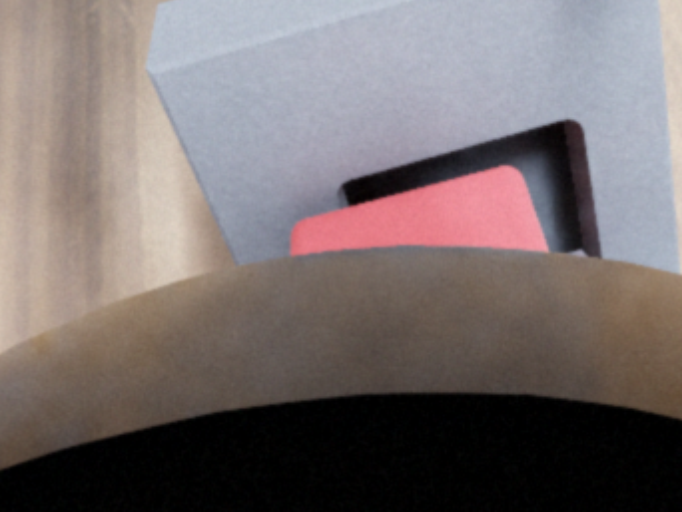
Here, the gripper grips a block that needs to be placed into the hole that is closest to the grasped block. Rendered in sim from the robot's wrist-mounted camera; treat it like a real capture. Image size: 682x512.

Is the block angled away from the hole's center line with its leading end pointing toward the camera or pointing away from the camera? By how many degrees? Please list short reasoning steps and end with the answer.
If it were straight, the block would be seen about 40° from end-on
It's seen about 39° from end-on
Its tail end leans 40 - 39 = 1° toward the camera, so its leading end points away from the camera
=> Away, 1 degree

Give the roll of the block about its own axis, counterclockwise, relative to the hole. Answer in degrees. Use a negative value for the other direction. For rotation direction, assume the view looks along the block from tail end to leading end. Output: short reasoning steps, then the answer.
Across its leading end, its midline runs from [325, 302] to [535, 248]
Matched to the hole, that would run from [324, 301] to [535, 249]
So it's rolled about 1° counterclockwise
=> 1
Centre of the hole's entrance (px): [480, 248]
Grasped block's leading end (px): [429, 275]
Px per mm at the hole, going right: 5.3
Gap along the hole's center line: 2.7 mm
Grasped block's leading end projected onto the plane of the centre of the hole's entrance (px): [427, 266]
